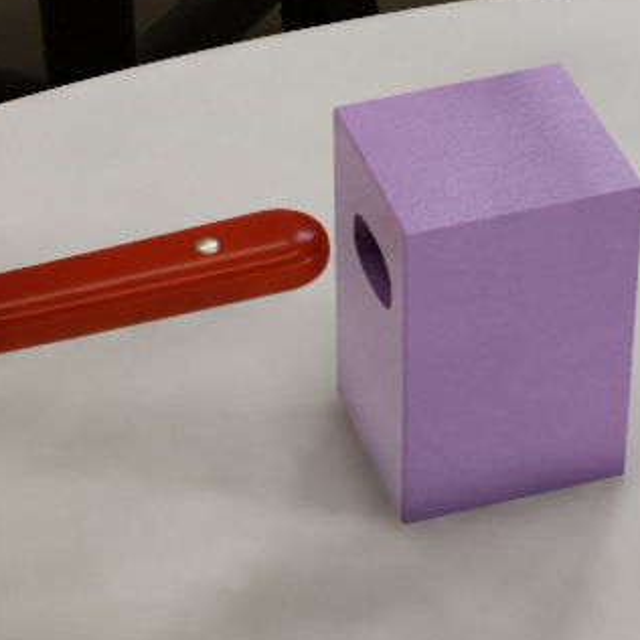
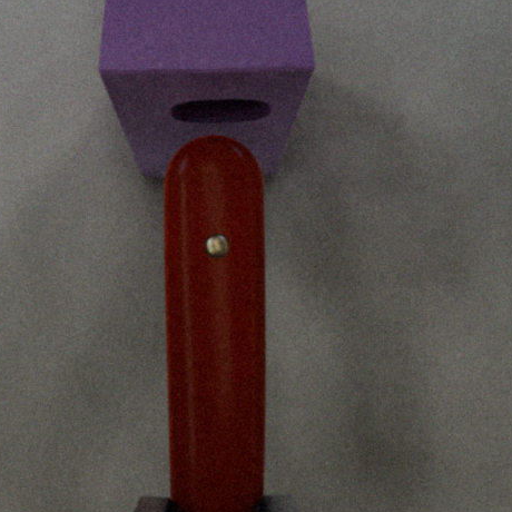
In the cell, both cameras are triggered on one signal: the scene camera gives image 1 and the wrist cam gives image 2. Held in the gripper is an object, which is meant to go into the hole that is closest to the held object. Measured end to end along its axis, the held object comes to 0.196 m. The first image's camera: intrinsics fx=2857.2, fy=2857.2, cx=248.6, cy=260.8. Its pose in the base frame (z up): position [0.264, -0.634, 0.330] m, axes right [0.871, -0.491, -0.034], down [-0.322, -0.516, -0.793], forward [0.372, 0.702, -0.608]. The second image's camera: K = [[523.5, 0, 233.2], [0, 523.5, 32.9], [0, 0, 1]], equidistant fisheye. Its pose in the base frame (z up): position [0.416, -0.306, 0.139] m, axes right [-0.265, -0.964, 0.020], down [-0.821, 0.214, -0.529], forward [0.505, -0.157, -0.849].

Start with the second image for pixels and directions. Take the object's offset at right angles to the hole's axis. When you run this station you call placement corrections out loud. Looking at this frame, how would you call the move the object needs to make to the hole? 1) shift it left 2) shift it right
2
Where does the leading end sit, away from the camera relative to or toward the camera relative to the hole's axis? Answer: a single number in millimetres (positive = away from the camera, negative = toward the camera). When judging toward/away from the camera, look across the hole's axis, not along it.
-5.3
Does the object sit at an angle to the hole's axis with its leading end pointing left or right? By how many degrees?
right, 1 degree
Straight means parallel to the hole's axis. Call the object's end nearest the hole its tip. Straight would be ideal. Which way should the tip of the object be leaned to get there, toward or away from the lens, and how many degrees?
Away from the lens, 4°
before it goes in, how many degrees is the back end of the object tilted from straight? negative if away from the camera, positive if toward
-4°
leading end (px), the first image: (327, 238)
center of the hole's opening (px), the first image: (372, 261)
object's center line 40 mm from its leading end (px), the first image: (89, 298)
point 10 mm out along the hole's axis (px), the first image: (314, 273)
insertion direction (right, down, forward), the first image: [0.96, -0.20, 0.21]
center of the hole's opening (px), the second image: (221, 111)
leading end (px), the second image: (213, 136)
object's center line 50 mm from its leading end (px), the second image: (220, 419)
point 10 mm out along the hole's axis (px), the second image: (222, 160)
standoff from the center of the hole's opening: 7.1 mm
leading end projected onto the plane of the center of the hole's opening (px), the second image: (212, 100)
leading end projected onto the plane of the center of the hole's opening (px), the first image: (368, 229)
